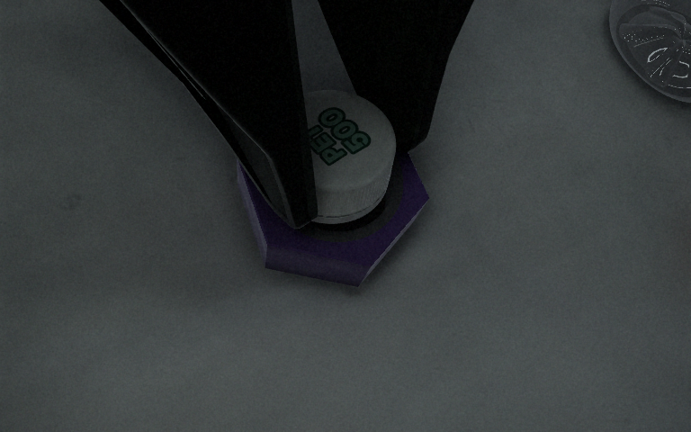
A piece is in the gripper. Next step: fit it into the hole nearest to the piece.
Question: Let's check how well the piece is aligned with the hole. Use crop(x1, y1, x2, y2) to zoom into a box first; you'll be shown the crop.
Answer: crop(200, 30, 440, 270)
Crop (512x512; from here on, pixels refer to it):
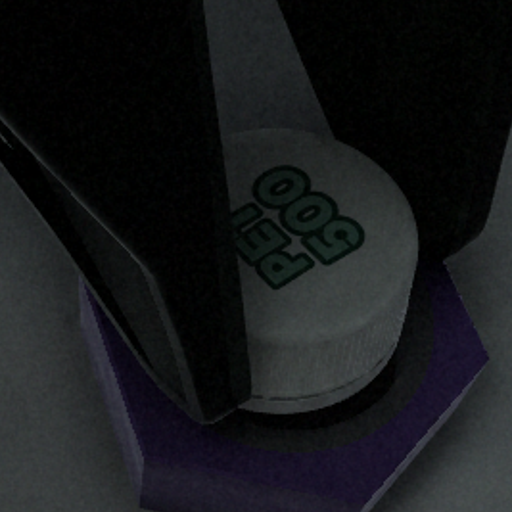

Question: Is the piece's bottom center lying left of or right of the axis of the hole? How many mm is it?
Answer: 1.6 mm left

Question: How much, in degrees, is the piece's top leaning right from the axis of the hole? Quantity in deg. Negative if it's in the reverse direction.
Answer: -5.6

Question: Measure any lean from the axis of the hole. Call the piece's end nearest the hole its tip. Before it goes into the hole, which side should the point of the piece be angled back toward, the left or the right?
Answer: It should be angled back toward the left.

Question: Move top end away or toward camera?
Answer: toward

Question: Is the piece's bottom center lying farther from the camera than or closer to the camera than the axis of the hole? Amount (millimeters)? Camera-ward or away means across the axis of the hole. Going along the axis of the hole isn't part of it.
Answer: 1.4 mm closer
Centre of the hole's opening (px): (287, 312)
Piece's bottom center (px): (276, 303)
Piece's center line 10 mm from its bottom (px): (281, 252)
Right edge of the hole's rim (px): (409, 348)
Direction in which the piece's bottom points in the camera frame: [-0.09, 0.51, 0.86]
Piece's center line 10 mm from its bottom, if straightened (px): (288, 261)
